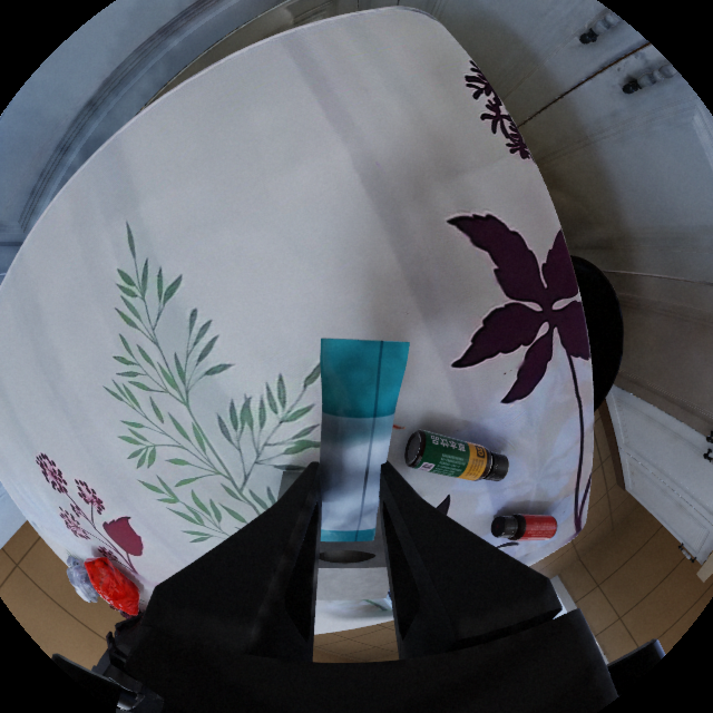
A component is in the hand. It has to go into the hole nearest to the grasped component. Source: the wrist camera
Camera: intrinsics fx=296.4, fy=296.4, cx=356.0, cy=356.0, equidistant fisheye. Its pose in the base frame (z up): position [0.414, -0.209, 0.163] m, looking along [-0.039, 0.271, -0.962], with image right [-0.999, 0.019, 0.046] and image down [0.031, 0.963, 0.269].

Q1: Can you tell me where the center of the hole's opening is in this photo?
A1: (344, 556)
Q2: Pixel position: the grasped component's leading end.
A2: (345, 541)
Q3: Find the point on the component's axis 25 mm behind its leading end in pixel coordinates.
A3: (349, 507)
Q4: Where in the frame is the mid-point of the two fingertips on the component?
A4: (349, 473)
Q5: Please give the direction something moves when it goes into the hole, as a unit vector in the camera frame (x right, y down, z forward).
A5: [-0.08, 0.96, 0.27]
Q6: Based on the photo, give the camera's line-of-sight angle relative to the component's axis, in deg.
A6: 34
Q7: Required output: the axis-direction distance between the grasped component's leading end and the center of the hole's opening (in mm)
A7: 17
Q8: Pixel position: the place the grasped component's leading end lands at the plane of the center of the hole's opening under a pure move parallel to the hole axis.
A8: (343, 561)
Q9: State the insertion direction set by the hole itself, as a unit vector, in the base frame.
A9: [0.10, 0.99, 0.00]
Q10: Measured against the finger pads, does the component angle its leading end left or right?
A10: Left
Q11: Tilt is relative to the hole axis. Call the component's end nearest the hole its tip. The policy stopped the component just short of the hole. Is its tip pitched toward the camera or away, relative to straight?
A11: Its tip is pitched away from the camera.
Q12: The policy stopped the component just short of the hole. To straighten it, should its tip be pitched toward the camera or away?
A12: Its tip should be pitched toward the camera.
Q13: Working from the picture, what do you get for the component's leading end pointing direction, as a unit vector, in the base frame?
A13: [0.10, 0.99, -0.09]
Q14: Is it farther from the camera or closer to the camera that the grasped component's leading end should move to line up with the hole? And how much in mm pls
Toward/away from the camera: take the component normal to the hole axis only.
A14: 3 mm farther
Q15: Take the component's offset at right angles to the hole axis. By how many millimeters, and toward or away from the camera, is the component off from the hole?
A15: 3 mm toward the camera.
